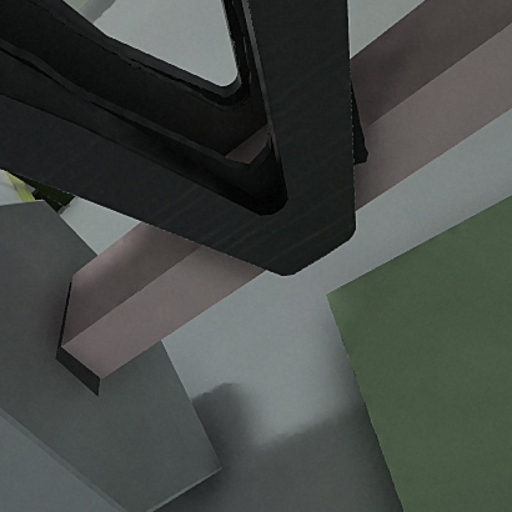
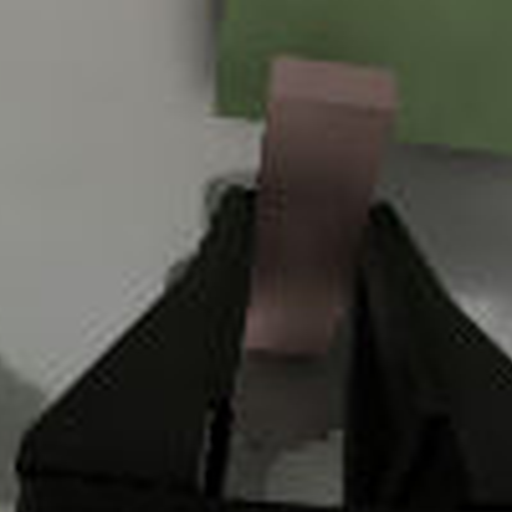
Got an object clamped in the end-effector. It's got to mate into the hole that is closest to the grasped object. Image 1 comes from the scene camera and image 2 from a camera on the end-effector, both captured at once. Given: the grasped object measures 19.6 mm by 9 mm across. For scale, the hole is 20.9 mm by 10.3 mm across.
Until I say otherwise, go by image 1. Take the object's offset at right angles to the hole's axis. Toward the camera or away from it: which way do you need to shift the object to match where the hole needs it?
Away

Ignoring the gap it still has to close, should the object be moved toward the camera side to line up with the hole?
No

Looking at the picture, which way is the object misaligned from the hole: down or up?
Up

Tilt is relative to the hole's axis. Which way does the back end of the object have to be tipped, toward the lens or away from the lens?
Away from the lens

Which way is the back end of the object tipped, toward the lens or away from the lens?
Toward the lens

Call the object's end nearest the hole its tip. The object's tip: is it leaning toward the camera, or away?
away

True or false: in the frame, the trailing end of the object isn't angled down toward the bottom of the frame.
True
